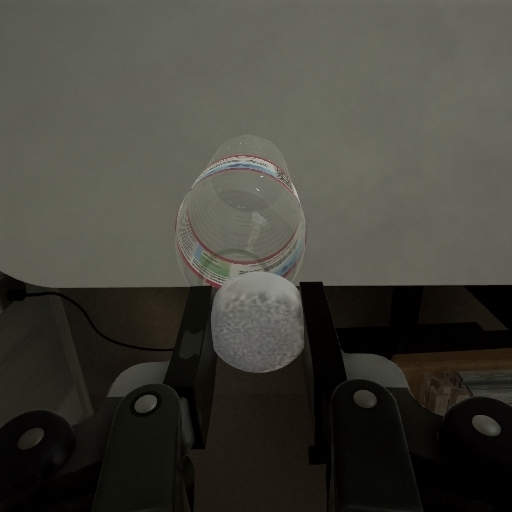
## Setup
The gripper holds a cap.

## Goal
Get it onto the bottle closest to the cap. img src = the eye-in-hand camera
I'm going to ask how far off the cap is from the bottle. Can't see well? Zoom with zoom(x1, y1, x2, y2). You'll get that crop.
zoom(140, 190, 350, 400)
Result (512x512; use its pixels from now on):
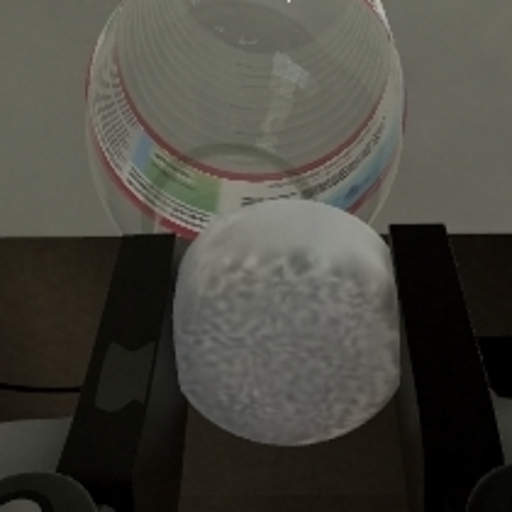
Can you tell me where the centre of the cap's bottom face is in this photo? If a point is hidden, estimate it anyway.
(289, 298)
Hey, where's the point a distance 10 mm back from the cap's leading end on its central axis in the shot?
(288, 347)
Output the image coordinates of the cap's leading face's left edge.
(174, 290)
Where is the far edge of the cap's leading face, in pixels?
(280, 390)
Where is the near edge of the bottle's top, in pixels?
(230, 191)
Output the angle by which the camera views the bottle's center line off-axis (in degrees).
32°
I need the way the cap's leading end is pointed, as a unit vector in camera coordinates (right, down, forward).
[0.02, -0.42, 0.91]
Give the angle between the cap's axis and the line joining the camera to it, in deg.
33°
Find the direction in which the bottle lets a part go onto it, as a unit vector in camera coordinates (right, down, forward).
[0.01, -0.43, 0.90]
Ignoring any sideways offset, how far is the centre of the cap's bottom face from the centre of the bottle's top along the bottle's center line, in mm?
16.8 mm
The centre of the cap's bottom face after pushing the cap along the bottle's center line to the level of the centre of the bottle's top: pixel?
(289, 231)
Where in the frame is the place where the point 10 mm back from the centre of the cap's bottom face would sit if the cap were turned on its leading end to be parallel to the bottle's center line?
(288, 348)
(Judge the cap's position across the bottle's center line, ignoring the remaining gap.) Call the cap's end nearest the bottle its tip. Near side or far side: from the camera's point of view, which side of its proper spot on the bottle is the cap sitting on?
Near side
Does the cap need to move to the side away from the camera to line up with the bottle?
Yes
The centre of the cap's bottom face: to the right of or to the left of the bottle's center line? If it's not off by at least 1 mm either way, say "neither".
Right
